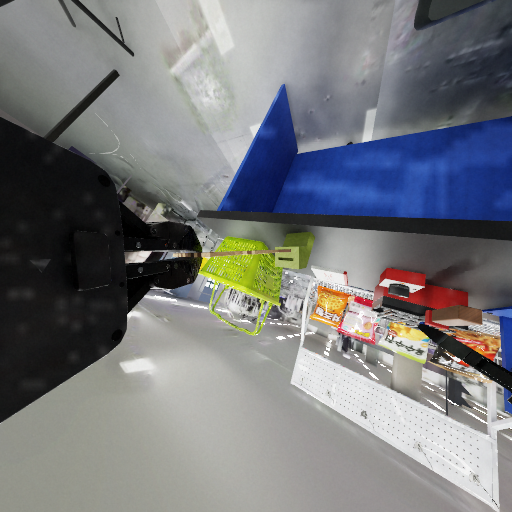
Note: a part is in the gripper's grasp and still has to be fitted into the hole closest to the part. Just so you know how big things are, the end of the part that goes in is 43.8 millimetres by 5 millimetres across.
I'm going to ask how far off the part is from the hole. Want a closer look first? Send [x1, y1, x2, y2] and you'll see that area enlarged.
[190, 200, 320, 330]
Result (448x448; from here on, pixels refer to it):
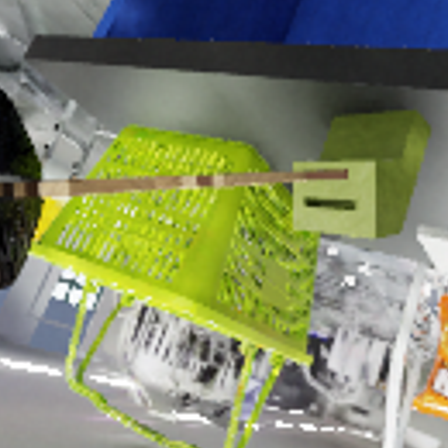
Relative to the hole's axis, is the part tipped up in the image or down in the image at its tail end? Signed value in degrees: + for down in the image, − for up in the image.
0
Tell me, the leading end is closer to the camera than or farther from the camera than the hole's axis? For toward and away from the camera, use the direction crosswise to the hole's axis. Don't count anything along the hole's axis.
Closer
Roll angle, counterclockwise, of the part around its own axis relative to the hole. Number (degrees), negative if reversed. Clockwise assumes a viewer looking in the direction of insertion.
2
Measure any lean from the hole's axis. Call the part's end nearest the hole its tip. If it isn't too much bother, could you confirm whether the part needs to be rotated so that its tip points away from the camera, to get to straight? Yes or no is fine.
No
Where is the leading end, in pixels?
[302, 174]
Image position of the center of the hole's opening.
[329, 203]
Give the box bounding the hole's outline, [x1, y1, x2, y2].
[304, 197, 356, 210]
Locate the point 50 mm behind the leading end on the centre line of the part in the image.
[247, 177]
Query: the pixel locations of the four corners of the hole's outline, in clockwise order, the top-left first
[304, 197], [356, 200], [356, 210], [304, 206]
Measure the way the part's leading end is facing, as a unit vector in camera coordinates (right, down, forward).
[0.73, -0.05, 0.68]
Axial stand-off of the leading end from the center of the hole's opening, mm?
Can't tell exactly at this size: probably 6 to 44 mm. A closer look would settle it.
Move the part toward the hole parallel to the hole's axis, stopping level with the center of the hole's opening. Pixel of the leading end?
[338, 172]
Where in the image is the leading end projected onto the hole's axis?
[293, 207]
